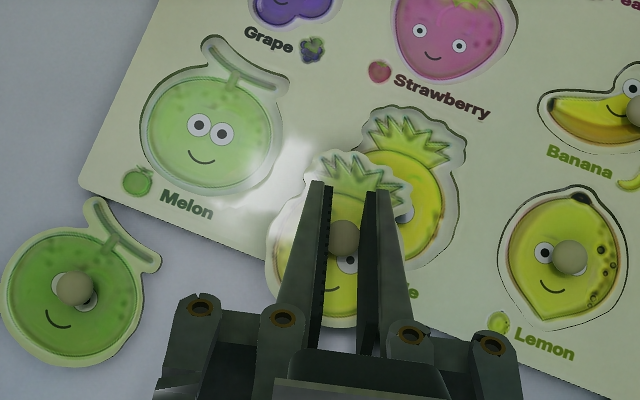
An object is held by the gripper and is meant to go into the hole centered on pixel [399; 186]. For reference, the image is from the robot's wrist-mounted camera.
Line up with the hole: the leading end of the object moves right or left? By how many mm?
Right, 23.9 mm
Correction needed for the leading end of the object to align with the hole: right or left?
Right
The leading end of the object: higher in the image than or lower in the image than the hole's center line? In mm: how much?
Lower, 20.6 mm
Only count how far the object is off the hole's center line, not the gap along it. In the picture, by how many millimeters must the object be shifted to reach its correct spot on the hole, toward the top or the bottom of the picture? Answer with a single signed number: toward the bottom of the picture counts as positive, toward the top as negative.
-20.6 mm
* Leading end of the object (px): (339, 237)
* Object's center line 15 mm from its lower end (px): (342, 232)
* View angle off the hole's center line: 14°
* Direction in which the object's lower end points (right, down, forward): [-0.04, 0.16, 0.99]
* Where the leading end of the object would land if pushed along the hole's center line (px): (337, 239)
